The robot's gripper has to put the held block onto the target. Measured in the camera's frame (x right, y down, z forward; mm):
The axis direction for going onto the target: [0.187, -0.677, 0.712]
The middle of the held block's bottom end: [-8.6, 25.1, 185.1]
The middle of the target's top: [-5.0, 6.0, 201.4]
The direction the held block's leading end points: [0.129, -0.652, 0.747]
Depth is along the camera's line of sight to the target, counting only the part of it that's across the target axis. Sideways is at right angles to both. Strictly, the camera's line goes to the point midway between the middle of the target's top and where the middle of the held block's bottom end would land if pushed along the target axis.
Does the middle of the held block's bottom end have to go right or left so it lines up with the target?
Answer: Left
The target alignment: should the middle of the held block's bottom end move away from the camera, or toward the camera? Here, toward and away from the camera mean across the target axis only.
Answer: Toward
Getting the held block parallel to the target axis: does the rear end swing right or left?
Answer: Left
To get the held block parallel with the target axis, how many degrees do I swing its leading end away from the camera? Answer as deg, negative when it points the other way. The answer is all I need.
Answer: -3
